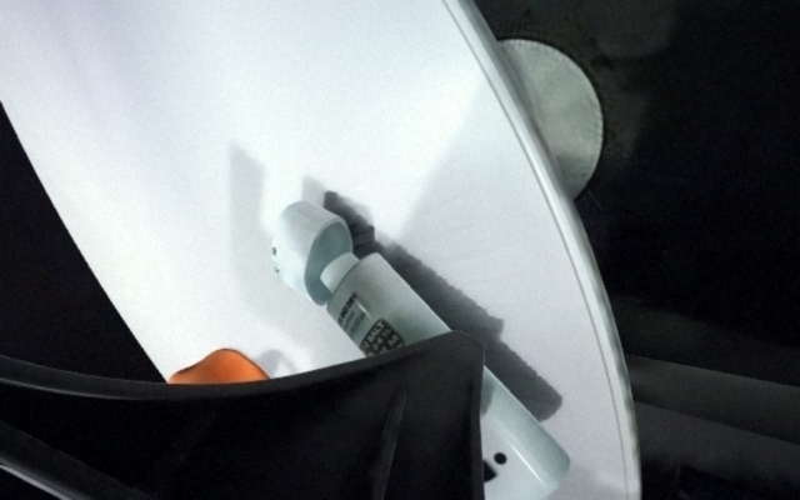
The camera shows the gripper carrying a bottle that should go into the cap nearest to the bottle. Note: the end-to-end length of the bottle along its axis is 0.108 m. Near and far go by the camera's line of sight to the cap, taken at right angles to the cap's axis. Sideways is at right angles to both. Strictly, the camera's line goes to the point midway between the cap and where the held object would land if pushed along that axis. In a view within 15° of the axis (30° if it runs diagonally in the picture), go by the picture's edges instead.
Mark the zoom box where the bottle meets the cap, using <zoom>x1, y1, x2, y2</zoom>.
<zoom>260, 190, 460, 390</zoom>
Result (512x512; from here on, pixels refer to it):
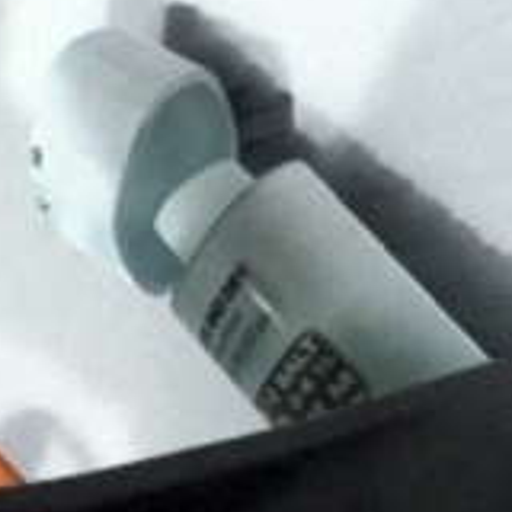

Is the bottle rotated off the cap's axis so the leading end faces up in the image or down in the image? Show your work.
Leading end at x=197, y=196
30 mm back along its center line: x=311, y=324
If it were straight, that would be at x=336, y=276
The difference has a component of 54.6 px down in the image
At about 6.29 px/mm, that's 54.6 / 6.29 = 8.7 mm
Its tail end leans asin(8.7 / 30) = 17° that way, so its leading end points up in the image
Final answer: up

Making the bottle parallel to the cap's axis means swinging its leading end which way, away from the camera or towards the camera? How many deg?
10° away
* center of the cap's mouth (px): x=179, y=189
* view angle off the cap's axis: 56°
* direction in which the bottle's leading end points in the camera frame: [-0.67, -0.68, 0.30]
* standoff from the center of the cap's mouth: 4.1 mm
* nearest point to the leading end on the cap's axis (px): x=196, y=198
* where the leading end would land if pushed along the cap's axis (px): x=180, y=187
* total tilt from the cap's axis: 19°
